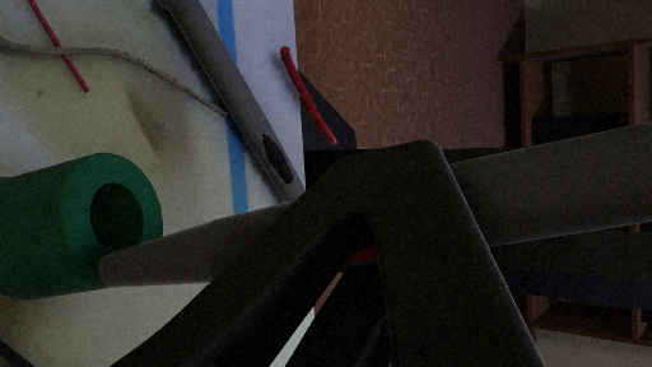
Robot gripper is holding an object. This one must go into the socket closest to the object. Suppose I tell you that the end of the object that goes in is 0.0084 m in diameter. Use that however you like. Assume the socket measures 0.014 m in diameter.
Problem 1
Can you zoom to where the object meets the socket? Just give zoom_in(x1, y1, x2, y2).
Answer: zoom_in(0, 47, 320, 367)
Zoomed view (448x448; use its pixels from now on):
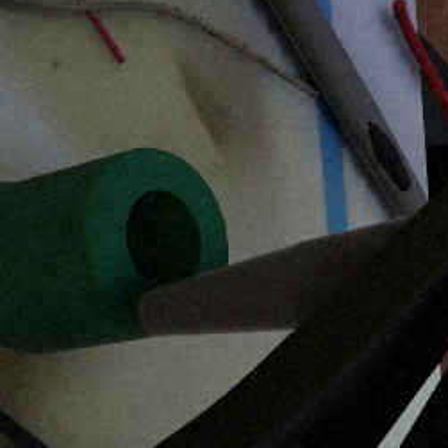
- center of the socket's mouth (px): (165, 238)
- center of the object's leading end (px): (154, 313)
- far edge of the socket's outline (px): (200, 233)
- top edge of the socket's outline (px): (156, 189)
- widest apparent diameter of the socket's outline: 100 px
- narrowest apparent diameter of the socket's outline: 73 px
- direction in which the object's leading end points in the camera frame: [-0.87, 0.19, 0.45]
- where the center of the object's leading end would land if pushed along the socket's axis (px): (119, 319)

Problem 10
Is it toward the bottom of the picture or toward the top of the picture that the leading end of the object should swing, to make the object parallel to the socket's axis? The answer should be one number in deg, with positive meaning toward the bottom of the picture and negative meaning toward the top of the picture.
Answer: 0

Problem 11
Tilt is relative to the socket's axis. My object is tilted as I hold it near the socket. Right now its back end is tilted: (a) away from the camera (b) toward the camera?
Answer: b

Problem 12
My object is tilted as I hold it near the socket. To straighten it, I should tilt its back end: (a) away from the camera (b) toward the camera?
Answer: a

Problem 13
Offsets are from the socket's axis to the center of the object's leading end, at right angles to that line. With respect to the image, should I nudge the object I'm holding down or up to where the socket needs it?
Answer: up

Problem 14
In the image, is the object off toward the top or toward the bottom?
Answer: Bottom

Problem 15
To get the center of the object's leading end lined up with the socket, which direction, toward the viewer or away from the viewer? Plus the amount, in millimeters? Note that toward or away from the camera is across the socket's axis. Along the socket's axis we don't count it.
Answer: away, 10.5 mm

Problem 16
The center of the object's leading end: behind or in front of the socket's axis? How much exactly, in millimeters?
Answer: in front, 10.5 mm
